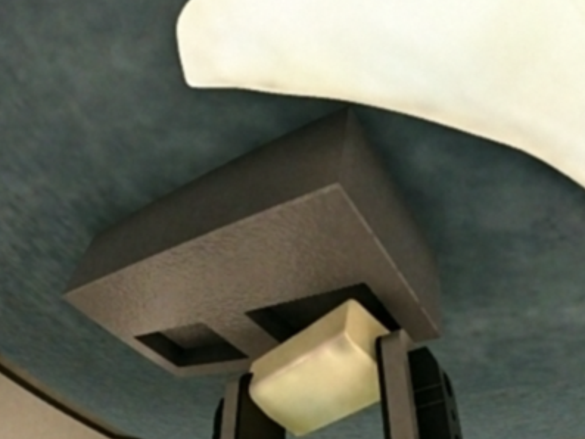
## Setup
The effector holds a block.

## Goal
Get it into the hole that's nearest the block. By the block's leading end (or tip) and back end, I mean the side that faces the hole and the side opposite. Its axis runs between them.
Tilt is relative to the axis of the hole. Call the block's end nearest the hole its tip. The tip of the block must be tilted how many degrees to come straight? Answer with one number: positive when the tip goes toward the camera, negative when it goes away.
+18°
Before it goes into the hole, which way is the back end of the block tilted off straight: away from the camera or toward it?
The back end is tilted 18° toward the camera.
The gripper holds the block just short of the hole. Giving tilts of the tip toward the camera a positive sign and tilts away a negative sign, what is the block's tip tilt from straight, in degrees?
-18°
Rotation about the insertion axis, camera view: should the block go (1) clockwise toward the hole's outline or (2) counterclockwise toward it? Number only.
1
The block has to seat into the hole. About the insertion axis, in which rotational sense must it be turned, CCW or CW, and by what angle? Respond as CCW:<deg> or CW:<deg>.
CW:16
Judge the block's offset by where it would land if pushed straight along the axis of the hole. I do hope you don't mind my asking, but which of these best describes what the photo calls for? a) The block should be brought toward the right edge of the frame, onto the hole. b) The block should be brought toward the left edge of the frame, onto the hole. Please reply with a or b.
b
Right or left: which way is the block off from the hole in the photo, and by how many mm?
Right, 3 mm
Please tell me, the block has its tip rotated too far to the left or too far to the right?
Too far to the right.
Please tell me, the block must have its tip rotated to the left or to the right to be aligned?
To the left.
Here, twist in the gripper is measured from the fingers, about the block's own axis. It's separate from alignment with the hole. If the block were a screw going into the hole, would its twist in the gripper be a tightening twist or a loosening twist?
It would be a loosening twist of 16 degrees.
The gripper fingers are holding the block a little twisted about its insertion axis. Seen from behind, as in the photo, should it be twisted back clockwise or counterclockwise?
Clockwise
